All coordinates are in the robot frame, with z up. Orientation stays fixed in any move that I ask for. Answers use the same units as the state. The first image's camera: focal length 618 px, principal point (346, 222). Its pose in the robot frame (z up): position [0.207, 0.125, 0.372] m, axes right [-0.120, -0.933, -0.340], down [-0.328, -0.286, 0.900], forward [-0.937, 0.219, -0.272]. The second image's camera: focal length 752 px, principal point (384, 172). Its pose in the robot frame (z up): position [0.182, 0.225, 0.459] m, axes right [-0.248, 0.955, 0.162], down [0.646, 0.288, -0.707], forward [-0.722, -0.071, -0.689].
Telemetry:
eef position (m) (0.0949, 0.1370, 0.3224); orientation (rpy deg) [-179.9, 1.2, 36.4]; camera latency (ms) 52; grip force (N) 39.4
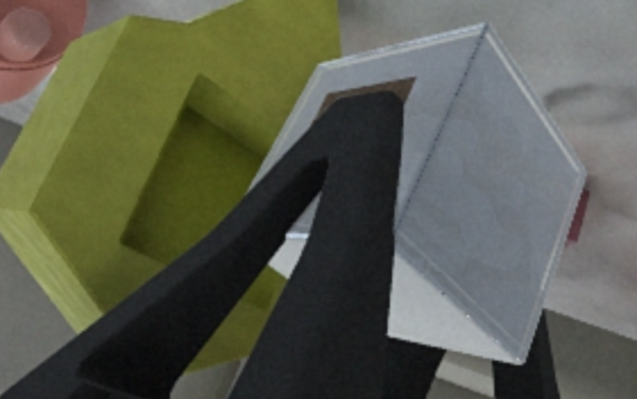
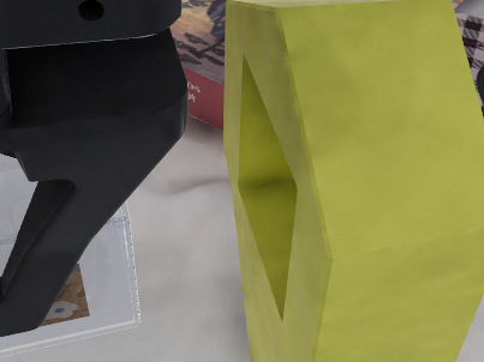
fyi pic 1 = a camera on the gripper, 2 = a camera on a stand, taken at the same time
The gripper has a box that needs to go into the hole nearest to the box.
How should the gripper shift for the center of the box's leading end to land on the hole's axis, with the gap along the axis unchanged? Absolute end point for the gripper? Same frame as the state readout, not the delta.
(0.1002, 0.1408, 0.3254)
